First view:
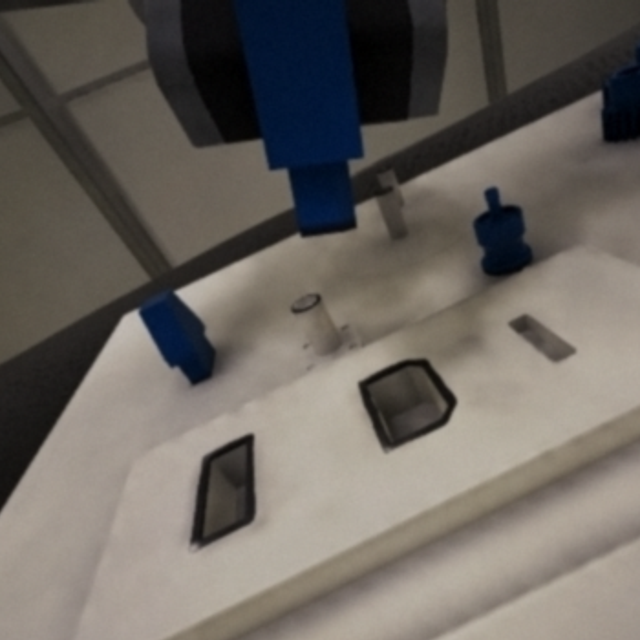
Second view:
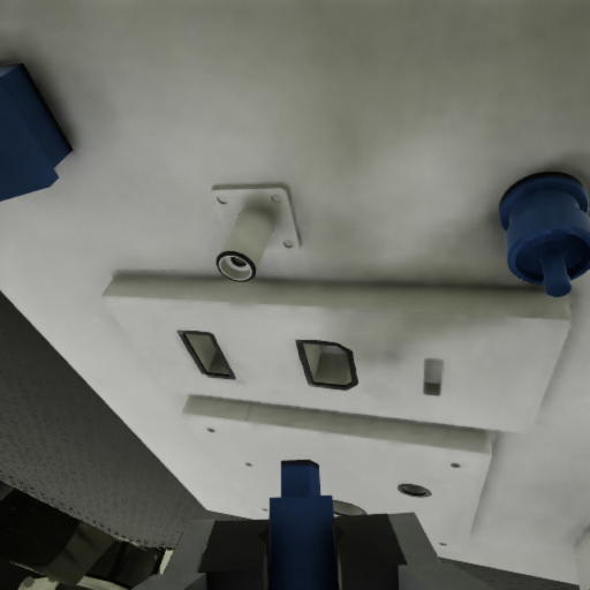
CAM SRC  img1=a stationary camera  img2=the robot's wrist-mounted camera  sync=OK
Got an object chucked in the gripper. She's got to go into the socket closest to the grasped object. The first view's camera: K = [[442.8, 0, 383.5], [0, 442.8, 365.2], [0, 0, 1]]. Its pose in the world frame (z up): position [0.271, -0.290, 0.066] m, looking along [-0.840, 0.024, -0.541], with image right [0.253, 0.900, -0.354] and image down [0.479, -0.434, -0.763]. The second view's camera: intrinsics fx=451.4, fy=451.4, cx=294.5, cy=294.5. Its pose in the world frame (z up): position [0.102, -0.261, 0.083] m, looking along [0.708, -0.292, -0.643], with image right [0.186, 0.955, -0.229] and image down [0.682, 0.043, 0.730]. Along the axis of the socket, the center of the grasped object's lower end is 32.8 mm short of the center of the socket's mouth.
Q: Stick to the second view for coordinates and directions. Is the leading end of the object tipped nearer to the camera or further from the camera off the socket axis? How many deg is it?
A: Further, 9.9°

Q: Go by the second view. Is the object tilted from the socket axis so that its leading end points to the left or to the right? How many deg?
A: Left, 13.6°

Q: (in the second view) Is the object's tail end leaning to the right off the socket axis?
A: Yes

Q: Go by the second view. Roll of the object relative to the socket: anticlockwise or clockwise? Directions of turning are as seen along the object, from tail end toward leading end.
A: Clockwise

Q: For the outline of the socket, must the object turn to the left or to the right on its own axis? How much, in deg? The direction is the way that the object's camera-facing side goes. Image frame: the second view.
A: Left, 8.0°

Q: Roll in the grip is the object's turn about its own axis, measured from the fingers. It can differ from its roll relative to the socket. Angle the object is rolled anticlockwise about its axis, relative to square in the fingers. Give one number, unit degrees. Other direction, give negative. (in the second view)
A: -0.1

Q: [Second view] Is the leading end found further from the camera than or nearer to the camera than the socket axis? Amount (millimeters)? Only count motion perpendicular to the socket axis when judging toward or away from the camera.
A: Nearer, 4.4 mm

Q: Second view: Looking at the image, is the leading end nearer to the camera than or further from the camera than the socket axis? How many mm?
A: Nearer, 4.4 mm
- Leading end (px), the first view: (330, 225)
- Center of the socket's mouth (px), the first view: (405, 396)
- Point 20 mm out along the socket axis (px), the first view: (364, 307)
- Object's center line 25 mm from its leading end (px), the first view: (297, 28)
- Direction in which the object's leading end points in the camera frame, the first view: [0.12, 0.90, 0.43]
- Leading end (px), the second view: (301, 479)
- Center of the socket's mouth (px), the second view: (328, 366)
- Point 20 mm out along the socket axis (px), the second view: (313, 434)
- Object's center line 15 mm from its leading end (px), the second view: (303, 553)
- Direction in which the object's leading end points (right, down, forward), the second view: [-0.02, -0.64, 0.77]
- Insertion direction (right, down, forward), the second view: [0.23, -0.73, 0.64]
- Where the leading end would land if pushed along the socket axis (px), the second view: (328, 357)
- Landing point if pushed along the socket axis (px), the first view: (401, 383)

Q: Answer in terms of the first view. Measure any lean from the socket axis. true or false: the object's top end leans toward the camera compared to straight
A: false

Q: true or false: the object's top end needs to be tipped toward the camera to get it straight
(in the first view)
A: true
